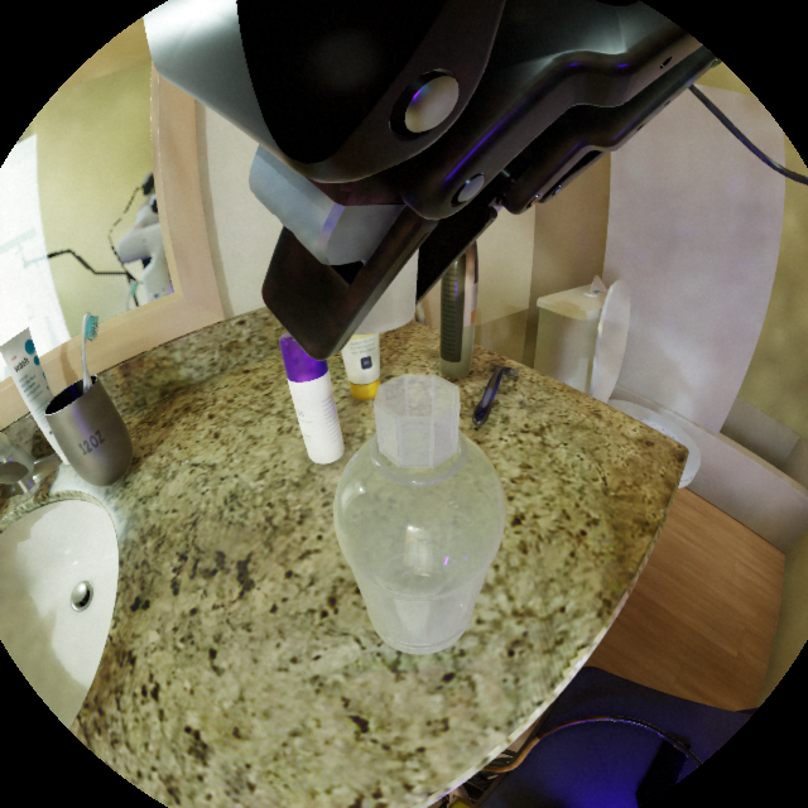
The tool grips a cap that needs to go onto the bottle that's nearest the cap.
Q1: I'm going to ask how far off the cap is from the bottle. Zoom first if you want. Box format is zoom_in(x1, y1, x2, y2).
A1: zoom_in(180, 200, 460, 480)
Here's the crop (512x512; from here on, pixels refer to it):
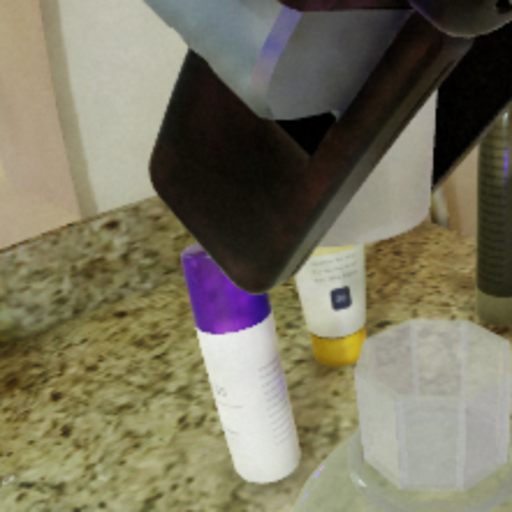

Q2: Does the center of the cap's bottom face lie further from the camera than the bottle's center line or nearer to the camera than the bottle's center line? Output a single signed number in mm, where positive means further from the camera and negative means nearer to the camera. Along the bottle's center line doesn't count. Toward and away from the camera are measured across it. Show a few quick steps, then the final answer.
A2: Lower end at (321, 202), bottle at (434, 356)
Gap along the axis ≈ 21.2 mm
Pushed straight on, it lands at (338, 341)
Its miss has a component of 22.5 px further from the camera
Scale that way ≈ 3.68 px/mm
Offset = 22.5 / 3.68 = 6.1 mm
=> +6.1

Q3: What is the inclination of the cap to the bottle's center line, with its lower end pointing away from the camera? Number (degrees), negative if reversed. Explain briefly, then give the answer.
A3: Lower end at (321, 202)
10 mm back along its center line: (322, 129)
If it were straight, that would be at (314, 128)
The difference has a component of 1.0 px nearer to the camera
At about 1.48 px/mm, that's 1.0 / 1.48 = 0.7 mm
Its back end leans asin(0.7 / 10) = 4° that way, so its lower end points further from the camera
=> +4

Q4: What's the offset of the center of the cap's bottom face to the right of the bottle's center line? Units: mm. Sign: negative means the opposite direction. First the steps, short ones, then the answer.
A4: Lower end at (321, 202), bottle at (434, 356)
Gap along the axis ≈ 21.2 mm
Pushed straight on, it lands at (338, 341)
Its miss has a component of 94.7 px to the left
Scale that way ≈ 7.07 px/mm
Offset = 94.7 / 7.07 = 13.4 mm
=> -13.4

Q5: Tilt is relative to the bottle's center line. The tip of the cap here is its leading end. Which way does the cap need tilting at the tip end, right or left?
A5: Right

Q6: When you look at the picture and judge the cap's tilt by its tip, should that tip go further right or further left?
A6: The tip should go further right.
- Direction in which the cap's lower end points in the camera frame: [-0.06, 0.79, 0.61]
